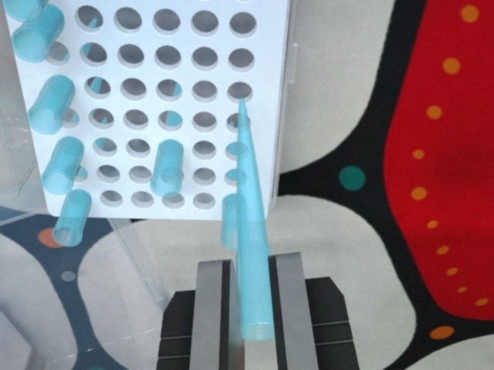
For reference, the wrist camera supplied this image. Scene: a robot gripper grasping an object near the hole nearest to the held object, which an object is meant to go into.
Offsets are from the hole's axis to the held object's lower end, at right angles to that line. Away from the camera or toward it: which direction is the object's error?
Toward the camera.

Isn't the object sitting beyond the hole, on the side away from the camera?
No

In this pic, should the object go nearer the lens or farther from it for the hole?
Farther

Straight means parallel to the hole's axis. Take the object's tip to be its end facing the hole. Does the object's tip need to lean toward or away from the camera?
It needs to lean away from the camera.

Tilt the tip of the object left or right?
Right

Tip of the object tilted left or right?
Left

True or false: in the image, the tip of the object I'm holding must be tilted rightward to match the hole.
True
